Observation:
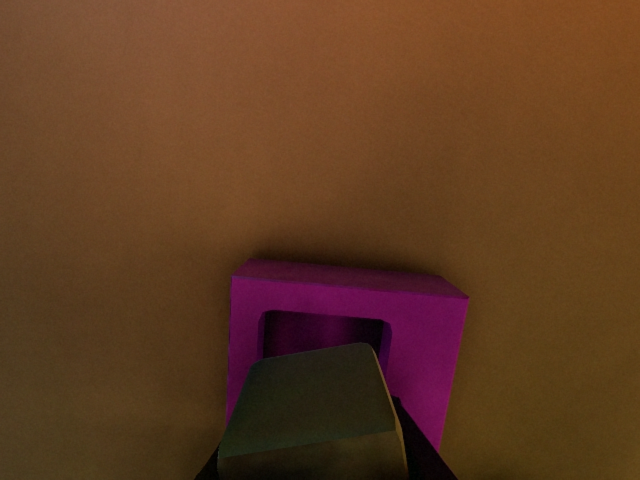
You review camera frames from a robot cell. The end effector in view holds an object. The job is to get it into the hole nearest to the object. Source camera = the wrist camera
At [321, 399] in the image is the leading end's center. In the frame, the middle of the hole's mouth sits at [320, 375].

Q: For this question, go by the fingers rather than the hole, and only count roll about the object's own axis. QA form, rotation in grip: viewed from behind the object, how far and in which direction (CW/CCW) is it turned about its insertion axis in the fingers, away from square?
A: 9° CCW
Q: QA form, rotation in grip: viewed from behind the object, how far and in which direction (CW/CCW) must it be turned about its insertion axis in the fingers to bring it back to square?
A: 9° CW
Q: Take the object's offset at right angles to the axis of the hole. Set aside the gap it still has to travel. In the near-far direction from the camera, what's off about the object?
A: It's too far from the camera.
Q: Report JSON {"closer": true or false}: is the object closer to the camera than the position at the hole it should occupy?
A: {"closer": false}
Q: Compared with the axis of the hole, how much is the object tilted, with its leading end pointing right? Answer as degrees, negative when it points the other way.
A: -1
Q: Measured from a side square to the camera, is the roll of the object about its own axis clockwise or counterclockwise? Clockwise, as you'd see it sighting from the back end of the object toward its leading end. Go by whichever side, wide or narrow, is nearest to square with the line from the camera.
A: Counterclockwise
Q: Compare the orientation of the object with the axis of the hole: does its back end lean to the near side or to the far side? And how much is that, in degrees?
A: 0 degrees
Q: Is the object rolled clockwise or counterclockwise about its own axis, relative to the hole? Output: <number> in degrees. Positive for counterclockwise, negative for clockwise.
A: 16
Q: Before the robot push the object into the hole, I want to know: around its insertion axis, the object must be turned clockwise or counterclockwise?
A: Clockwise
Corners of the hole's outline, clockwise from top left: [259, 308], [394, 320], [376, 436], [252, 425]
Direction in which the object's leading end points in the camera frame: [0.00, -0.17, 0.98]
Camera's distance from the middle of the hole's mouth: 10.5 cm
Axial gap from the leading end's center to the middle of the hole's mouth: 4 mm
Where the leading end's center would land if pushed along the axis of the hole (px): [321, 392]
